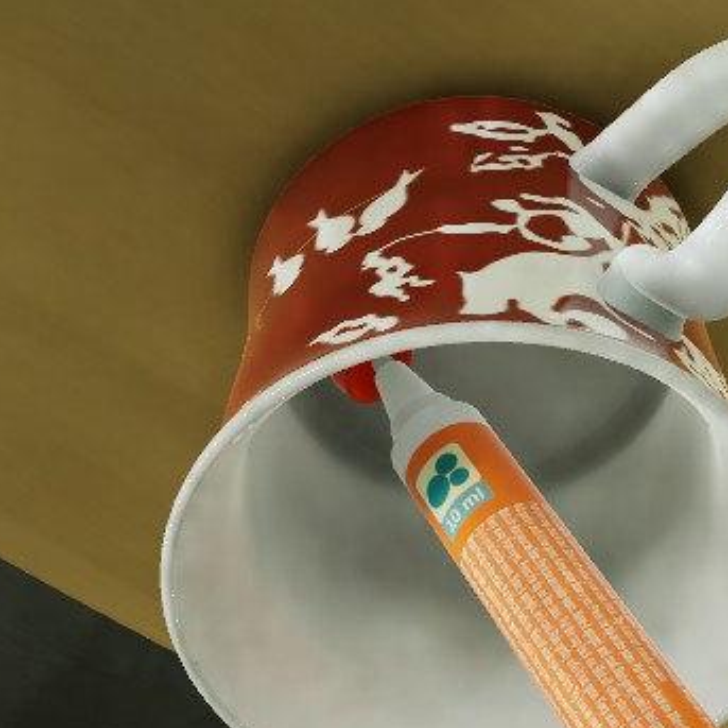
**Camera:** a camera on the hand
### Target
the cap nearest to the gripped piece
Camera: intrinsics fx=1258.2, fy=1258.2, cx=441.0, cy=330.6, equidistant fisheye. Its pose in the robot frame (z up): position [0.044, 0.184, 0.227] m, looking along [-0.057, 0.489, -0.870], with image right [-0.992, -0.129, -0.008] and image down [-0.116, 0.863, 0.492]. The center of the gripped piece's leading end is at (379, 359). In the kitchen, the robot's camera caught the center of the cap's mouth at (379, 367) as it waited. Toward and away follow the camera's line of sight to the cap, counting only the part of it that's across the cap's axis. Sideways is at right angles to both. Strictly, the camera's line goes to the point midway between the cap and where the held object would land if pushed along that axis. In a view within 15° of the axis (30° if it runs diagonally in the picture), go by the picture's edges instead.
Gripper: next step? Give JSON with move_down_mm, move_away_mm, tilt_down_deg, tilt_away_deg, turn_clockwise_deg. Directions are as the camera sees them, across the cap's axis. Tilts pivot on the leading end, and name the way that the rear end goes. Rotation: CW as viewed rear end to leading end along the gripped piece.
{"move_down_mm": 1.2, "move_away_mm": 4.4, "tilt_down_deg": -12, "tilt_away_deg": 9, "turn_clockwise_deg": 0}
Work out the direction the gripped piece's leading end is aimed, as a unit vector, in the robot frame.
[0.43, -0.04, -0.90]
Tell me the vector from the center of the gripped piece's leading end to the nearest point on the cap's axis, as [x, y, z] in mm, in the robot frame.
[-1.8, 3.9, -1.6]
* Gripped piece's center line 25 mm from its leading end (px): (438, 443)
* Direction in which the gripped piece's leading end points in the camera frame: [-0.42, -0.53, 0.74]
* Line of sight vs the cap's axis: 49.9°
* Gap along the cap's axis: 3 mm
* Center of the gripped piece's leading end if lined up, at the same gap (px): (388, 374)
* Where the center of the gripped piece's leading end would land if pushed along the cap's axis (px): (371, 352)
